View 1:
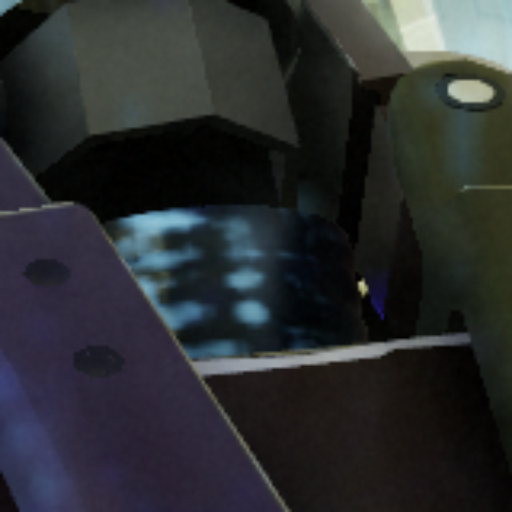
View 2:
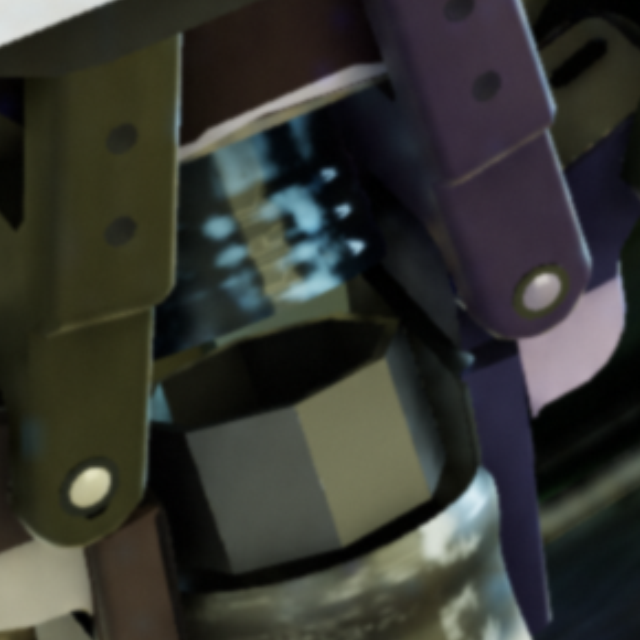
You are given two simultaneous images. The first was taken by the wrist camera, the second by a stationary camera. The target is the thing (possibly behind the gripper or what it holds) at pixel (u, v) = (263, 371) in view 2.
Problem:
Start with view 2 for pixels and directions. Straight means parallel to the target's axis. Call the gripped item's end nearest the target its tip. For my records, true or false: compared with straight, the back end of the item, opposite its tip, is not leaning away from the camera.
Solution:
False
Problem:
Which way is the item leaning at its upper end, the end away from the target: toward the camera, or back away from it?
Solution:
Back away from it
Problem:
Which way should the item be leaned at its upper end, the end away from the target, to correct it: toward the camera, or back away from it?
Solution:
Toward the camera
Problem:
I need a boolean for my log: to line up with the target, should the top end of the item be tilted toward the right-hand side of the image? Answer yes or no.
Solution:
yes
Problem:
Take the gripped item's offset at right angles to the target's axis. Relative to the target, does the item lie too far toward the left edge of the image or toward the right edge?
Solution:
It lies too far toward the left edge.
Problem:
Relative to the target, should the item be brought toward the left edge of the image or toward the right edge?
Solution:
It should be brought toward the right edge.
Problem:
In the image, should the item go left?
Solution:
No
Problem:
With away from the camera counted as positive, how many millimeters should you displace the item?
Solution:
-2.9 mm
